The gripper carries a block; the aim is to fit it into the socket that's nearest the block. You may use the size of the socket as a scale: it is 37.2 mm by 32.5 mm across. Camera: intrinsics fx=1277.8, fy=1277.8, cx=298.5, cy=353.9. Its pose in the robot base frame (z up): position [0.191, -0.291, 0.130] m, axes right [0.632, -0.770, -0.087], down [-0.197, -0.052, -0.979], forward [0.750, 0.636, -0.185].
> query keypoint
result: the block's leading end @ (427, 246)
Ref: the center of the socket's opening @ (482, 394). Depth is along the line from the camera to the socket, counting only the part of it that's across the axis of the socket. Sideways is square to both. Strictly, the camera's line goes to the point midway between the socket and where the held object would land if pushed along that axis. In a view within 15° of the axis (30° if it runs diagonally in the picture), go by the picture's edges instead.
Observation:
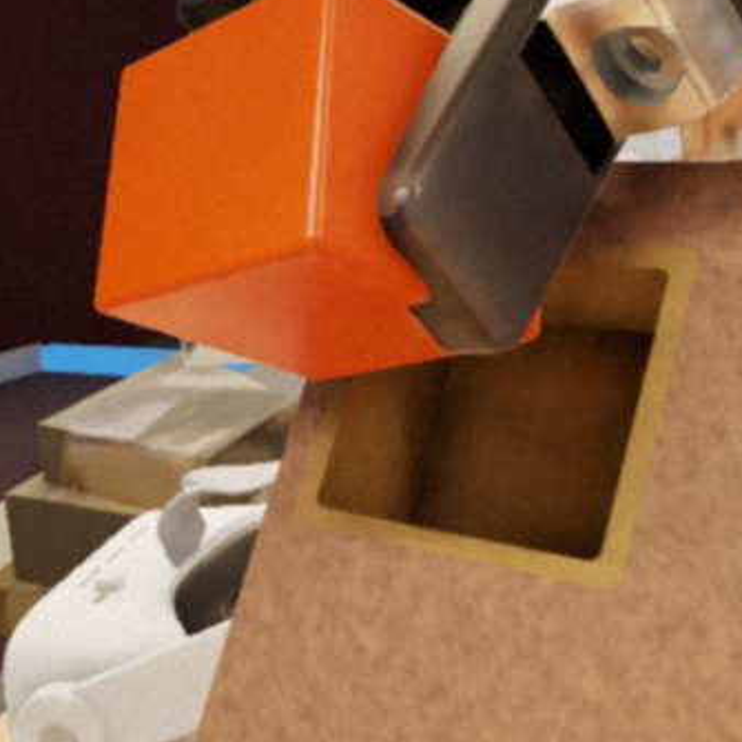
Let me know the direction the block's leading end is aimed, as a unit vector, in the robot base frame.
[0.90, -0.15, -0.42]

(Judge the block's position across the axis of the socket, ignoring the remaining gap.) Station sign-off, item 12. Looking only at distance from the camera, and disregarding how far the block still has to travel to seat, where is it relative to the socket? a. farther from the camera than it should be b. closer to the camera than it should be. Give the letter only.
a

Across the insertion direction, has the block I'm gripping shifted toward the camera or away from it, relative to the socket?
It has shifted away from the camera.
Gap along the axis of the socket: 0.0103 m

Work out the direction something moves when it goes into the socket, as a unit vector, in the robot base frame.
[0.84, 0.00, -0.54]

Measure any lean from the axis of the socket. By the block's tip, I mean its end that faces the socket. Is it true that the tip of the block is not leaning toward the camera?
No

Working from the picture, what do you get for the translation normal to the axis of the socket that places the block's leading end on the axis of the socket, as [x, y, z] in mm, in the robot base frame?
[-7.3, -5.1, -11.4]

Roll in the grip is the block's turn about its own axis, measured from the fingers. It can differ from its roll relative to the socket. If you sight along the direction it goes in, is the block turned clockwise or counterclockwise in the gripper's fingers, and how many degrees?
Counterclockwise, 8 degrees

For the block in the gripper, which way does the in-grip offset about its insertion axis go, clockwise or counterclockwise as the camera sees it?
counterclockwise
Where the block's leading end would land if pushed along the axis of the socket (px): (471, 283)
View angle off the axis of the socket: 35°
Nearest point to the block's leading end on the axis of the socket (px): (436, 361)

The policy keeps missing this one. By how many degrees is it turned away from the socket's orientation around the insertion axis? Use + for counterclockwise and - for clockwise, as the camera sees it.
11°

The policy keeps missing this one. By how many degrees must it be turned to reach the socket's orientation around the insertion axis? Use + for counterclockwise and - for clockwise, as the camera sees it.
-11°

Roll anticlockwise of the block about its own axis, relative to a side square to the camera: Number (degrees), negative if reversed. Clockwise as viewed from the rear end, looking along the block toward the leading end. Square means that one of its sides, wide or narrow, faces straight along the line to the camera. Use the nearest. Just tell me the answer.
30

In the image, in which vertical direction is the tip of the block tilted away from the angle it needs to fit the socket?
Up
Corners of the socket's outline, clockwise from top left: (388, 258), (671, 268), (598, 563), (314, 505)

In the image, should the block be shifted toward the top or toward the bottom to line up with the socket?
Toward the bottom

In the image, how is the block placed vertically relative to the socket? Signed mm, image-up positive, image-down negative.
+9.2 mm
